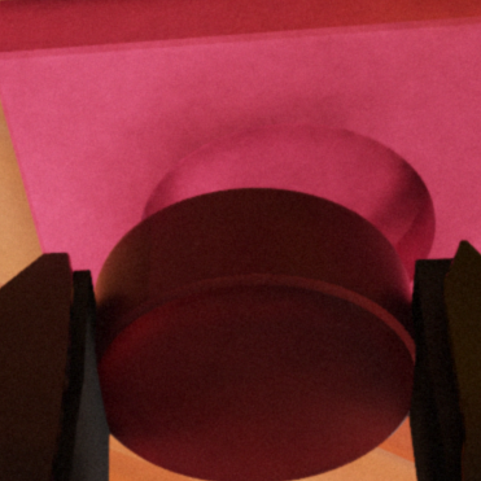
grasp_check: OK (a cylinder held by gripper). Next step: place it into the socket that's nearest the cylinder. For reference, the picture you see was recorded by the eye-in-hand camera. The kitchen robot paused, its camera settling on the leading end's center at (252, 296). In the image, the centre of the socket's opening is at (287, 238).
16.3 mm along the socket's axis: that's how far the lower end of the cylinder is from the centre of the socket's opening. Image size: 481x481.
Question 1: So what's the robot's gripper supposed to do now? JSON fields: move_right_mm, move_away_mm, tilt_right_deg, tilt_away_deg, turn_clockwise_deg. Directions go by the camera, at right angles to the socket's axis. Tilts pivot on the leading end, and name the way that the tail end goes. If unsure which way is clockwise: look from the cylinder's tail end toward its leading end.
{"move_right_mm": 5.6, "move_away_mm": 5.7, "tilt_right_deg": 1, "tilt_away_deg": 0, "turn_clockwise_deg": 0}
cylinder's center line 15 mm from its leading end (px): (255, 385)
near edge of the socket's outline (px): (281, 123)
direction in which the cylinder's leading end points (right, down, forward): [-0.03, -0.68, 0.73]
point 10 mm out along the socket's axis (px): (292, 287)
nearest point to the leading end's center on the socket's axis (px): (295, 321)
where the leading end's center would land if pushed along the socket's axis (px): (247, 213)
